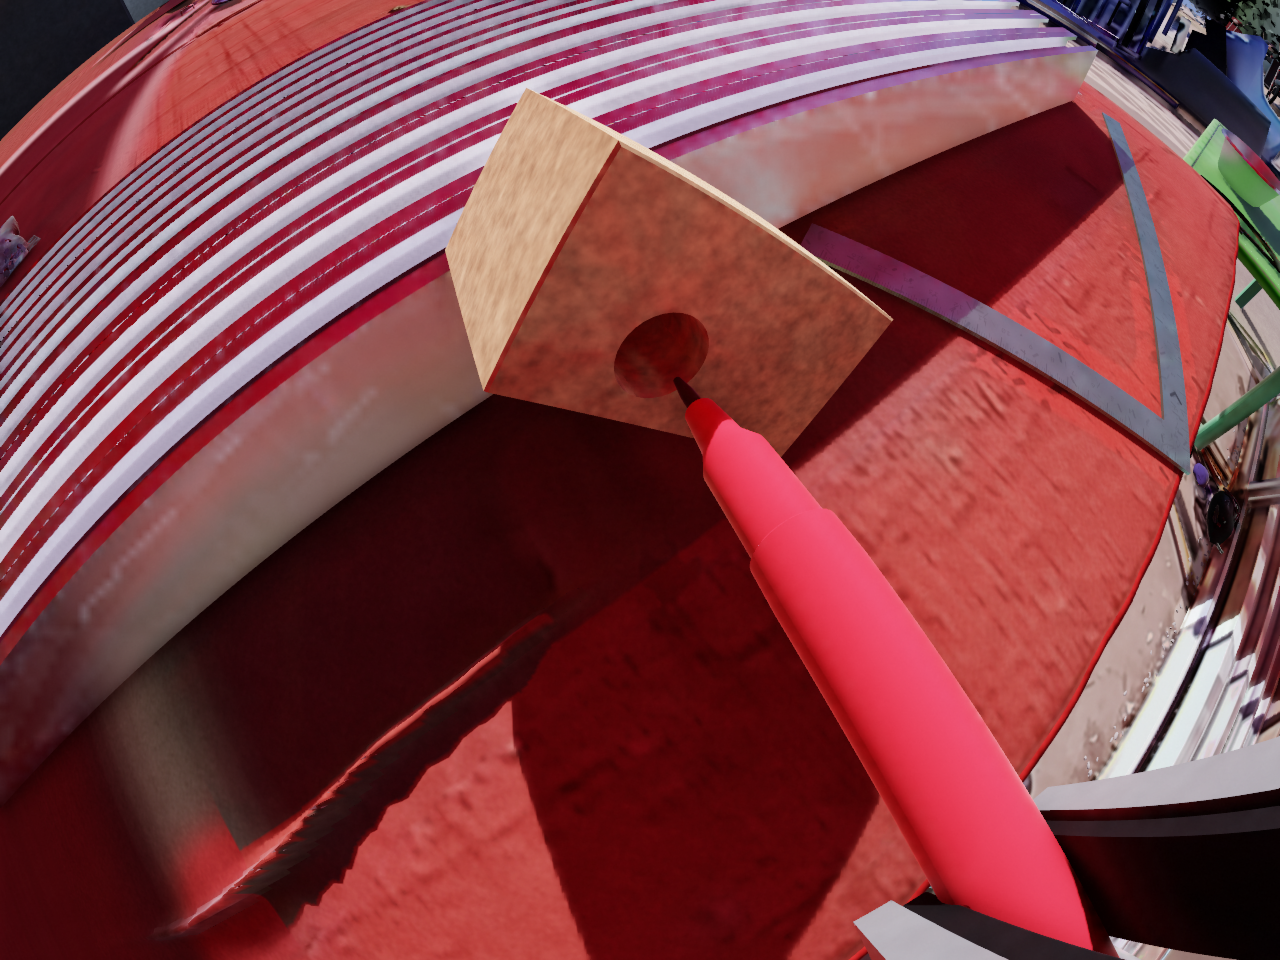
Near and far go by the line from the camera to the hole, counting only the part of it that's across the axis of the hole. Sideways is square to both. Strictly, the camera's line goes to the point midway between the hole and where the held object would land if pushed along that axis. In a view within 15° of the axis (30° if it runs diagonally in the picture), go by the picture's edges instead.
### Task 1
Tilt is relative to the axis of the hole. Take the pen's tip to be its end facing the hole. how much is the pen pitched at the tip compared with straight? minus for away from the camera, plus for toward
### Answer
-3°
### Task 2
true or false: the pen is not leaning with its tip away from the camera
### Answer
false
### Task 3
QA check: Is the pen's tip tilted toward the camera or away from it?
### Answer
The tip is tilted 3° away from the camera.
